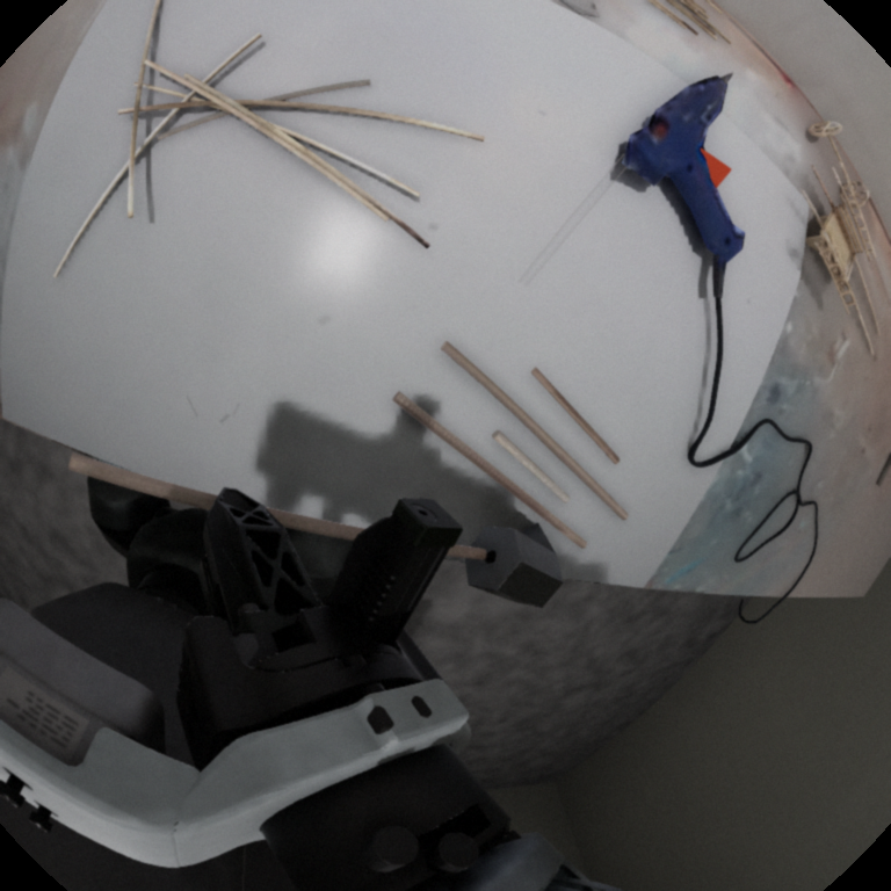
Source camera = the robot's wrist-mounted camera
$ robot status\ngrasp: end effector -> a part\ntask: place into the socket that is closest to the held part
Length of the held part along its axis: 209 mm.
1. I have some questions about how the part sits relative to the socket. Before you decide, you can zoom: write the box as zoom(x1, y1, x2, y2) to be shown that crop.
zoom(430, 510, 550, 630)
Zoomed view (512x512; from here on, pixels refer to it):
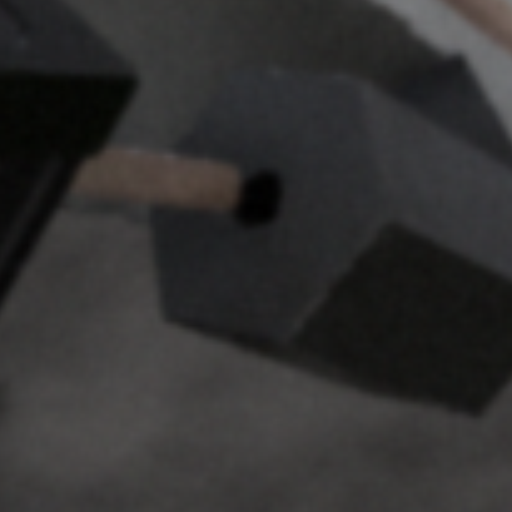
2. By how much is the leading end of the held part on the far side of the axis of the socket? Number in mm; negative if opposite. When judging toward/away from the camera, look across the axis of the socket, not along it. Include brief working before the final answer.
Leading end at (224, 187), socket at (257, 200)
Gap along the axis ≈ 6.7 mm
Pushed straight in, it lands at (253, 201)
Its miss has a component of 3.4 px away from the camera
Scale that way ≈ 5.47 px/mm
Offset = 3.4 / 5.47 = 0.6 mm
Answer: 0.6
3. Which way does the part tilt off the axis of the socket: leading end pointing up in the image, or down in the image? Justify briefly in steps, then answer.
Leading end at (224, 187)
10 mm back along its center line: (171, 180)
If it were straight, that would be at (178, 165)
The difference has a component of 16.8 px down in the image
At about 7.58 px/mm, that's 16.8 / 7.58 = 2.2 mm
Its tail end leans asin(2.2 / 10) = 13° that way, so its leading end points up in the image
Answer: up
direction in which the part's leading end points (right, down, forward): [0.76, 0.27, 0.60]
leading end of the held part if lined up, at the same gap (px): (229, 186)
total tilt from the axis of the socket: 13 degrees
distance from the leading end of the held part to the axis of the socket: 0.8 mm
